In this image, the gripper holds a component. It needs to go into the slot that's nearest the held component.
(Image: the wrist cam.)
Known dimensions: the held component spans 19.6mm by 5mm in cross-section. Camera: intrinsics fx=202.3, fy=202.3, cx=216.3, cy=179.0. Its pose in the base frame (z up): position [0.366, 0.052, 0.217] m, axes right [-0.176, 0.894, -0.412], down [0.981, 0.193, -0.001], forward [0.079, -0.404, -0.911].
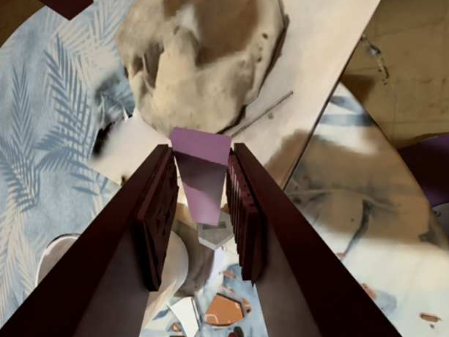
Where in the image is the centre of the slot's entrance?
(214, 225)
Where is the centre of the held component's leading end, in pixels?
(205, 220)
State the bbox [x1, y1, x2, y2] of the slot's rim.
[202, 221, 226, 229]
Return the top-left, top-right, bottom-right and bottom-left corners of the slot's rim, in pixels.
(202, 222), (225, 221), (226, 228), (203, 229)
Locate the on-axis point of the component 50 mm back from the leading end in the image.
(204, 196)
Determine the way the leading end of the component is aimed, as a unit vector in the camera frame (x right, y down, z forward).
[-0.04, 0.45, 0.89]
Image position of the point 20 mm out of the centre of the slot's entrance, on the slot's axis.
(215, 219)
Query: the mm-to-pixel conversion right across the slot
1.1
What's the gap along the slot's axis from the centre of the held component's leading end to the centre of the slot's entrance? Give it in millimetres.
Hard to tell from nearly end-on: probably 24 to 43 mm. A side view would help.
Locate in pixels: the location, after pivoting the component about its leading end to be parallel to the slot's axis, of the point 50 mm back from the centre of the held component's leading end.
(203, 197)
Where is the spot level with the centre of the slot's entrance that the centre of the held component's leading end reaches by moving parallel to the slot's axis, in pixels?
(205, 228)
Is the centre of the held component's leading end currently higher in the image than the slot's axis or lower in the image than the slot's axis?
lower
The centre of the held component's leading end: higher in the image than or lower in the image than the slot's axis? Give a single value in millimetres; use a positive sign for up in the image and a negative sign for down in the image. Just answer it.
-2.4
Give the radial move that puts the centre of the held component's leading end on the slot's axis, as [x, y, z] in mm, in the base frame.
[-3.3, 5.9, -4.3]
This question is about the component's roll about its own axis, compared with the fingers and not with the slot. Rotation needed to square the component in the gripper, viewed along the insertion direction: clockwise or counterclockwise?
Counterclockwise
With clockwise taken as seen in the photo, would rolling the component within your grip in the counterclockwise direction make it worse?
No
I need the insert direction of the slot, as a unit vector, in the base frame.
[0.51, -0.31, -0.81]
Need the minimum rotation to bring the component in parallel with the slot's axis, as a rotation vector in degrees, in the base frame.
[0, 0, 0]
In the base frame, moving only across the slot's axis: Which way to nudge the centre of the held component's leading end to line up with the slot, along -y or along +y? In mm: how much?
+y, 5.9 mm
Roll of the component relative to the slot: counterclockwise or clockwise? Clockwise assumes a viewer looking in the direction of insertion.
clockwise
